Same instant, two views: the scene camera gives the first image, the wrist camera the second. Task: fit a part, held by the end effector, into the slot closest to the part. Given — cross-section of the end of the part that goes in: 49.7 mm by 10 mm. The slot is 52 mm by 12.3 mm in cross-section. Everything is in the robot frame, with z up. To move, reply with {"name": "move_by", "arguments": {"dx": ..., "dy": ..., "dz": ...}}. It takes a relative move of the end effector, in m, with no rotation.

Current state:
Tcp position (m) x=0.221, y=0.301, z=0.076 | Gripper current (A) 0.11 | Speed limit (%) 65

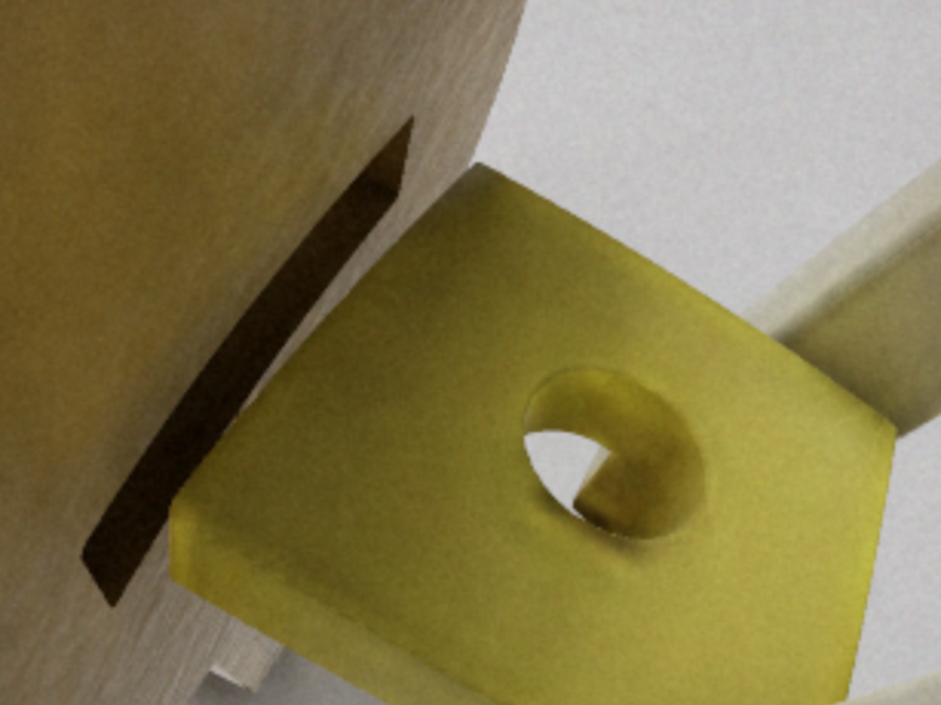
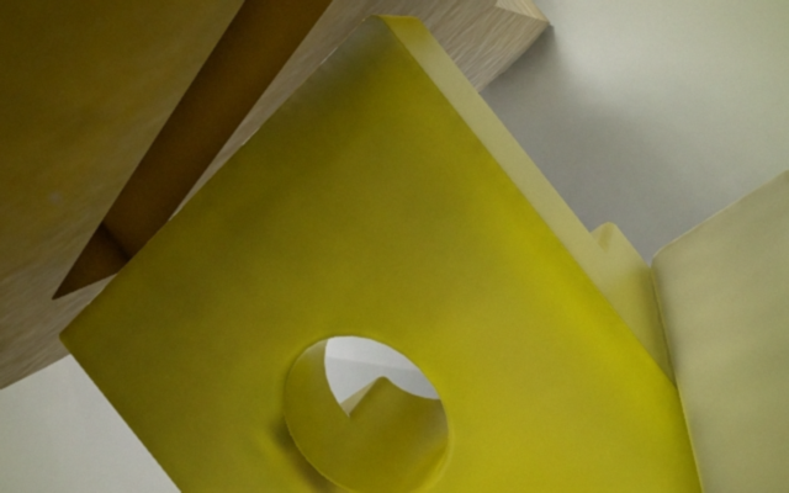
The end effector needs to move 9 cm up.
{"name": "move_by", "arguments": {"dx": 0.000, "dy": 0.000, "dz": 0.090}}
